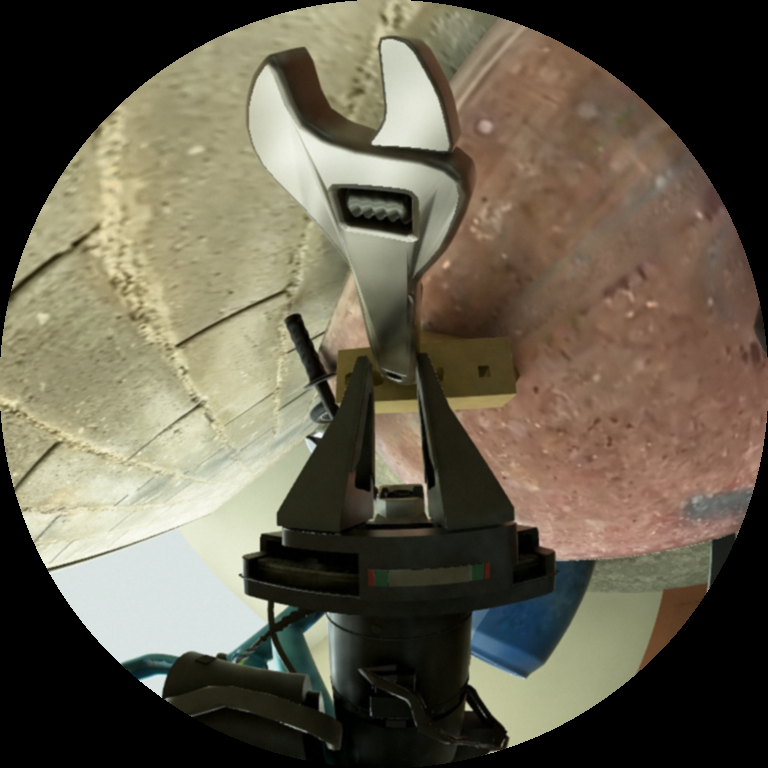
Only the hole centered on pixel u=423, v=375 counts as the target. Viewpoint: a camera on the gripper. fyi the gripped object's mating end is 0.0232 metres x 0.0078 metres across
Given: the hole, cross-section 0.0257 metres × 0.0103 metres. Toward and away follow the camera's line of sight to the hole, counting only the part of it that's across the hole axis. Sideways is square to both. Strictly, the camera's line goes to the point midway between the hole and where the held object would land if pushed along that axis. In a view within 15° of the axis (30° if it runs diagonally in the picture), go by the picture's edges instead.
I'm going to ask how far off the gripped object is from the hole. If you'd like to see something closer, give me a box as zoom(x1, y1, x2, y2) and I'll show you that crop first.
zoom(330, 280, 500, 450)
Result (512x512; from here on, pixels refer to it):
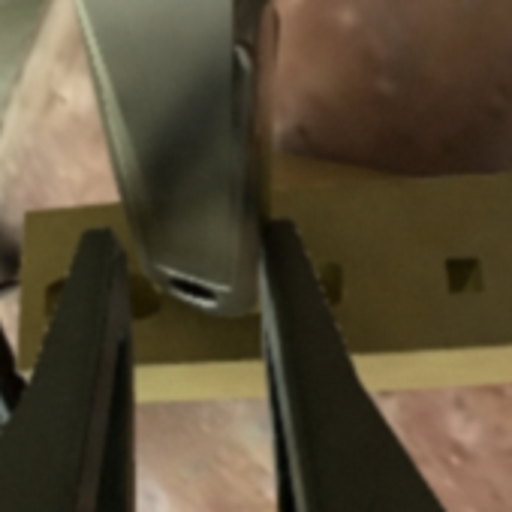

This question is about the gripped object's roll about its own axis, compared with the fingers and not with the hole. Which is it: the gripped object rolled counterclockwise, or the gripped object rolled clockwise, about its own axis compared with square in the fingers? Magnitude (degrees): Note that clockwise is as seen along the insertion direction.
Clockwise, 23°

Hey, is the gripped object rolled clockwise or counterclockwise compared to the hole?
Clockwise

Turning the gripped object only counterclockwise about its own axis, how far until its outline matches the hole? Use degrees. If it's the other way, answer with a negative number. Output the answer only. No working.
21

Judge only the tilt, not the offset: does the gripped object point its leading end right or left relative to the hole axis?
Left

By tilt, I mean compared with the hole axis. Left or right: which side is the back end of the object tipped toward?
Right

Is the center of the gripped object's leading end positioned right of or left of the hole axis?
Left
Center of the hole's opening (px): (280, 286)
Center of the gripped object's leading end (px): (204, 297)
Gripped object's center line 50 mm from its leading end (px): (194, 192)
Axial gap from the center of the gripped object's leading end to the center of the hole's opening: 1.1 mm
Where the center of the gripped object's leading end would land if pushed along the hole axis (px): (205, 299)
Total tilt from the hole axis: 8°
